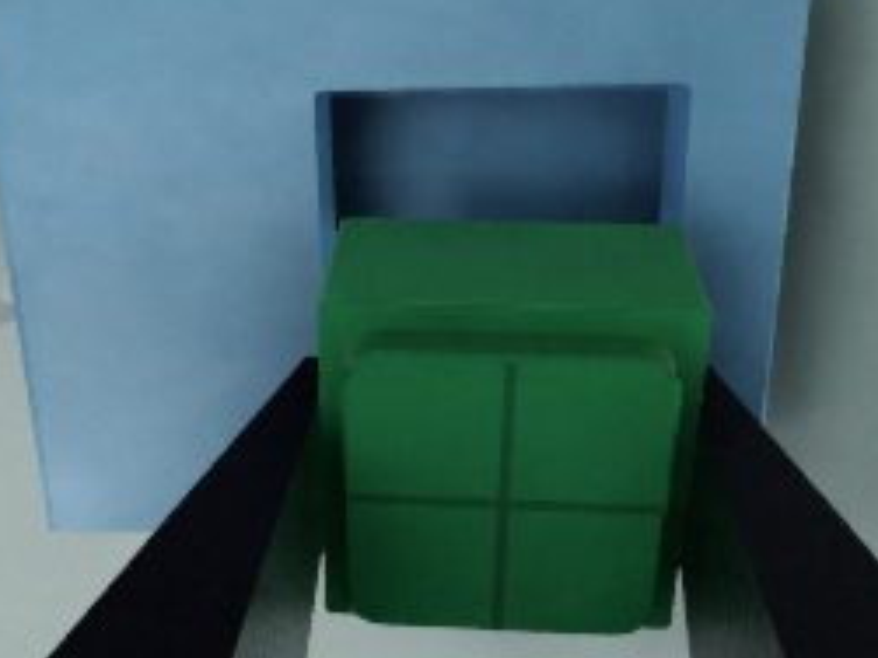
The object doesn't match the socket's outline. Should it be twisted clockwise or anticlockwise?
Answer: anticlockwise

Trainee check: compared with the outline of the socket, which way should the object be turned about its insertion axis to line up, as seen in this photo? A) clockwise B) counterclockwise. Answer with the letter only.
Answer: B

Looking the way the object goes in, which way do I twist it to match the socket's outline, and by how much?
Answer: Counterclockwise, 2°

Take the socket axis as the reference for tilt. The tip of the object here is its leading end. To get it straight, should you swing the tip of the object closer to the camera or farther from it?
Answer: farther

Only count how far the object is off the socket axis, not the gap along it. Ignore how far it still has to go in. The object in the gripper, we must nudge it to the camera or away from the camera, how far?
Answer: To the camera, 9.5 mm.

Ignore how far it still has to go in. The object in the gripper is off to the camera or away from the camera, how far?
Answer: Away from the camera, 9.5 mm.
